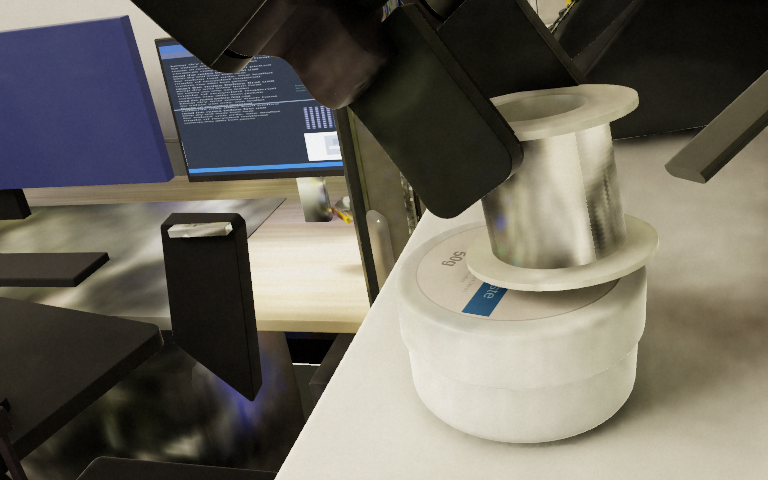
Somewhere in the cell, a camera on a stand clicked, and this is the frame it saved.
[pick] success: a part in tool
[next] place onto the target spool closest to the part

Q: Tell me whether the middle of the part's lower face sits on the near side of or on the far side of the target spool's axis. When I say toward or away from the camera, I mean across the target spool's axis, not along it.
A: near side

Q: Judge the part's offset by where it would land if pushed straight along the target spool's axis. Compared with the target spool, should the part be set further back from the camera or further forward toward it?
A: Further back

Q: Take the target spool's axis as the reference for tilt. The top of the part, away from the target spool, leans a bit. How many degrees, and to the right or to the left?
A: 4° to the left

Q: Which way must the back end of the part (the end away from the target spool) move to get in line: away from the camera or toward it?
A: Toward it

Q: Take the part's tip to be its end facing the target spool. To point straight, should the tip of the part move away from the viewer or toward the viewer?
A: away
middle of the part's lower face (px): (559, 249)
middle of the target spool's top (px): (516, 264)
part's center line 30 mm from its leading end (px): (540, 118)
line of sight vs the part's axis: 68°
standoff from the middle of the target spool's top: 4.0 mm
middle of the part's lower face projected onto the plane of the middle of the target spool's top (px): (560, 265)
